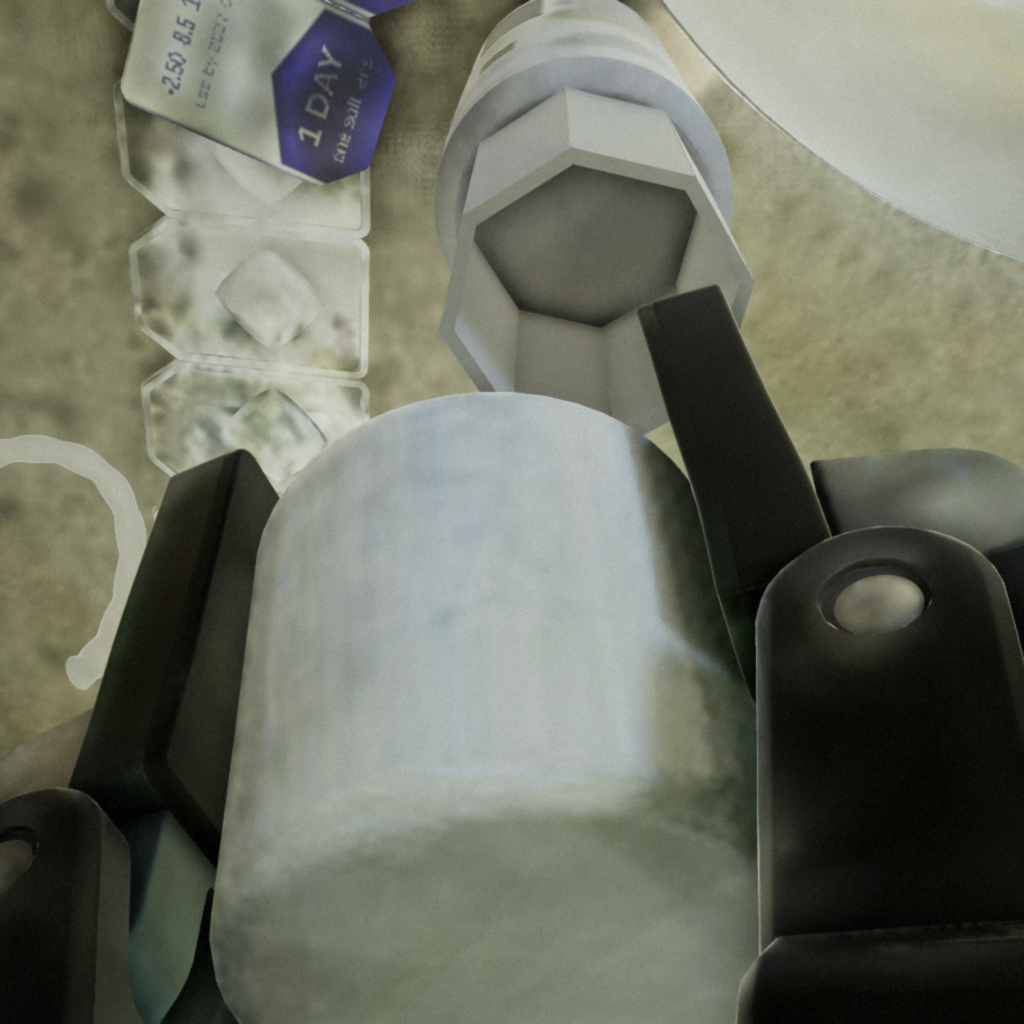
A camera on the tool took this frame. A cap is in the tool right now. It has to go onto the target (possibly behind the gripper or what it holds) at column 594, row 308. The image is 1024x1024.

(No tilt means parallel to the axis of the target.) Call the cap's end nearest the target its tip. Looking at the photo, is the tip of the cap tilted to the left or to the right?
To the left.

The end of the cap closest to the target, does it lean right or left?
It leans left.

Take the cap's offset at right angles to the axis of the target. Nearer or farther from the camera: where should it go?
nearer

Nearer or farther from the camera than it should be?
farther

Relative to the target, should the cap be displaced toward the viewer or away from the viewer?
Toward the viewer

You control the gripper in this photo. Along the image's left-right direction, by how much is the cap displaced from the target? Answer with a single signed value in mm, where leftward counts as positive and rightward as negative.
+9.2 mm

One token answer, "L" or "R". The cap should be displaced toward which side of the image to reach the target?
R

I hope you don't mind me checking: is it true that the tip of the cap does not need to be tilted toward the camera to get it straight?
Yes

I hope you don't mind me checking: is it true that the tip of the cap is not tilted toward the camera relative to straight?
No

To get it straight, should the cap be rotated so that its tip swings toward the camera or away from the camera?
Away from the camera
